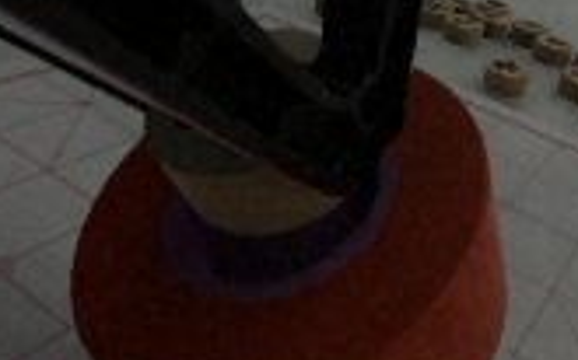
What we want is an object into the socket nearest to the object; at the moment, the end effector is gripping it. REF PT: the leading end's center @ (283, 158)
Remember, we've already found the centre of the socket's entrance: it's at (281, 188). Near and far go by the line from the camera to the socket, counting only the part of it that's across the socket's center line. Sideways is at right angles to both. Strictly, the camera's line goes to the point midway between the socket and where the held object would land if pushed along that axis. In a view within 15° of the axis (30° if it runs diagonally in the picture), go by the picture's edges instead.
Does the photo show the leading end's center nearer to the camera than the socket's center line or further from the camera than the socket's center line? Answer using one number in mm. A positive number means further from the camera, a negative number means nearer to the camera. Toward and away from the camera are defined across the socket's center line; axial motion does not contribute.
+1
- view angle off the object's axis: 45°
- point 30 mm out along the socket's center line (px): (167, 12)
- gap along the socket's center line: 4 mm
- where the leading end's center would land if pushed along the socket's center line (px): (294, 176)
